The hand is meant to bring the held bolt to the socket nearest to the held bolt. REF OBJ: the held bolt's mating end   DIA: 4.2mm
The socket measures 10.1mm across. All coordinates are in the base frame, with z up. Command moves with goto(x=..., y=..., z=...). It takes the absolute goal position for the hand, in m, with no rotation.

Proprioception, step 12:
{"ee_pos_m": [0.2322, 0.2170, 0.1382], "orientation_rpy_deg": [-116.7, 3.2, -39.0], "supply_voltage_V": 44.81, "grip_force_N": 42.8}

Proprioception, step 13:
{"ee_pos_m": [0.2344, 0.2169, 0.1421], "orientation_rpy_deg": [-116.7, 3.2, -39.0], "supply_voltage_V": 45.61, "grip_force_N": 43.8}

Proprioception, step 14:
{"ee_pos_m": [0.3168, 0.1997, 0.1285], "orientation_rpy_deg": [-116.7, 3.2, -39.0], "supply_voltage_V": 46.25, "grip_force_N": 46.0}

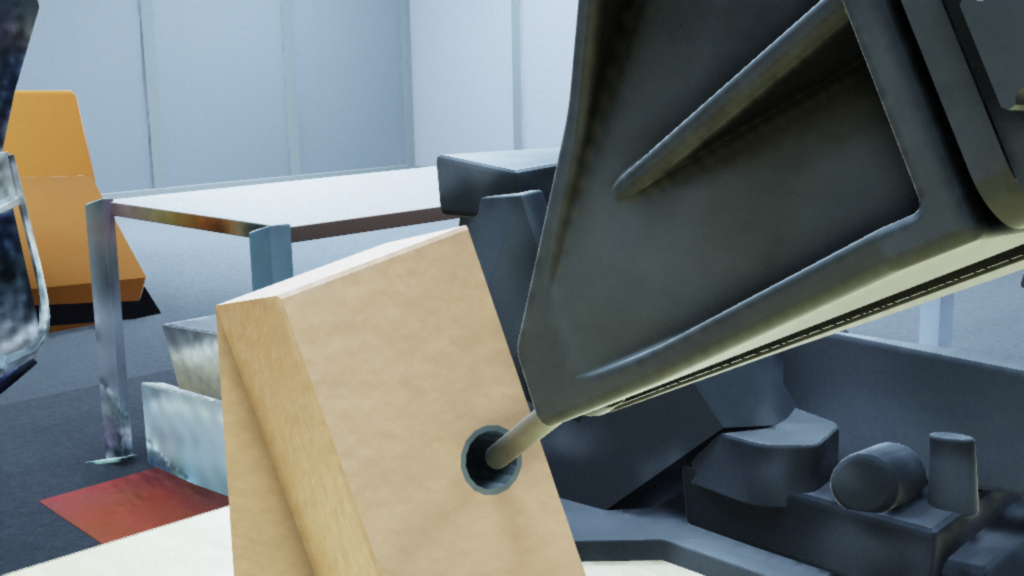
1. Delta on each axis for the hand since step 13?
[0.0824, -0.0172, -0.0136]
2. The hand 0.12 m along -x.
goto(x=0.1968, y=0.1997, z=0.1285)
